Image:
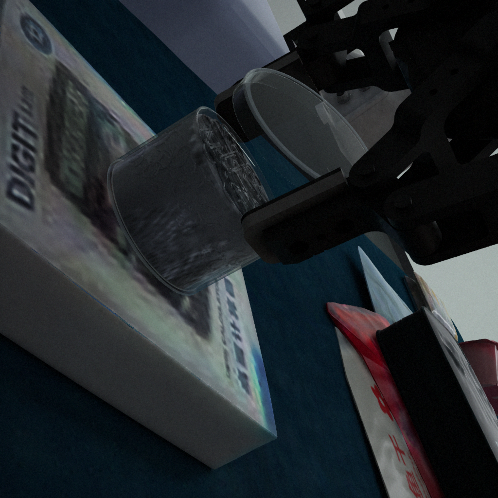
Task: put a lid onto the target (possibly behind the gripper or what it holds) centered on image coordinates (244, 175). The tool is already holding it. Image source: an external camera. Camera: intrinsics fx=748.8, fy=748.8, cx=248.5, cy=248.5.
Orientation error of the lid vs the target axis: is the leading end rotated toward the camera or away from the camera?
Away
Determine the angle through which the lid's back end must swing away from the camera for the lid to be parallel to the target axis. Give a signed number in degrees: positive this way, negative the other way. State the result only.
15
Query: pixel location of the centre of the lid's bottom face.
(300, 142)
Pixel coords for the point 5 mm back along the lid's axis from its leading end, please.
(310, 132)
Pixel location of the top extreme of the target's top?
(203, 104)
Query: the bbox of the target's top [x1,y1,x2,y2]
[197, 105, 286, 246]
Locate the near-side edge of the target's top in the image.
(224, 187)
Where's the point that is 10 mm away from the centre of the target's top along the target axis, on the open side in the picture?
(267, 161)
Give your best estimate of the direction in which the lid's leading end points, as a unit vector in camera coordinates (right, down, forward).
[-0.59, 0.61, 0.53]
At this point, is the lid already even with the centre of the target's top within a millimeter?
No
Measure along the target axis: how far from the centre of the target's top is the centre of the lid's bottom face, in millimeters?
24 mm
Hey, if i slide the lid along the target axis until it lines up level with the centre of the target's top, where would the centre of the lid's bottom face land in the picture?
(244, 175)
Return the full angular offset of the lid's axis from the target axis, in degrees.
21 deg
